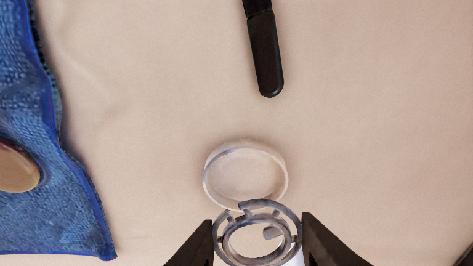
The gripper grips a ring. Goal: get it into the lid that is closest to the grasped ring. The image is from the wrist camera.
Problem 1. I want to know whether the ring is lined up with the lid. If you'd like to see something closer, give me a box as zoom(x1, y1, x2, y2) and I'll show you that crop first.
zoom(170, 56, 380, 266)
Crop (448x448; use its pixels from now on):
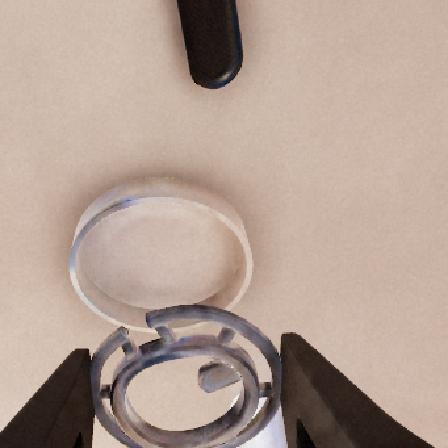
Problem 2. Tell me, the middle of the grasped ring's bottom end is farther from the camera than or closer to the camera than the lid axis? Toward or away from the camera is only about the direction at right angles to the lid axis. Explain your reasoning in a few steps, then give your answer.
Leading end at (181, 382), lid at (160, 271)
Gap along the axis ≈ 37.0 mm
Pushed straight in, it lands at (175, 255)
Its miss has a component of 15.6 px closer to the camera
Scale that way ≈ 2.9 px/mm
Offset = 15.6 / 2.9 = 5.4 mm
Final answer: closer
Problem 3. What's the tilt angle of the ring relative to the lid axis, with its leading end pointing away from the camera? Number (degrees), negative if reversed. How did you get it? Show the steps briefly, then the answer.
If it were straight, the ring would be seen about 54° from end-on
It's seen about 46° from end-on
Its rear end leans 54 - 46 = 8° closer to the camera, so its leading end points farther from the camera
Final answer: +8
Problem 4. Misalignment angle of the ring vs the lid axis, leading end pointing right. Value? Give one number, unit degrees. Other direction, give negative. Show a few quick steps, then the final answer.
Leading end at (181, 382)
10 mm back along its center line: (183, 424)
If it were straight, that would be at (183, 429)
The difference has a component of 0.5 px left
At about 5.5 px/mm, that's 0.5 / 5.5 = 0.1 mm
Its rear end leans asin(0.1 / 10) = 1° that way, so its leading end points right
Final answer: +1
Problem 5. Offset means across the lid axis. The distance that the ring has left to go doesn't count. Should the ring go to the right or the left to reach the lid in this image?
The left
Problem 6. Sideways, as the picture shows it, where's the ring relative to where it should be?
Too far right
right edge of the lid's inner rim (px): (247, 269)
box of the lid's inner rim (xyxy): [75, 202, 246, 329]
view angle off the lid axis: 44°
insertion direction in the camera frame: [0.02, -0.54, 0.84]
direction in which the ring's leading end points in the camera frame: [0.03, -0.42, 0.91]
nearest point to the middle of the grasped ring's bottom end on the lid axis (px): (162, 398)
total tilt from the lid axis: 8°
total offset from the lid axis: 6.7 mm
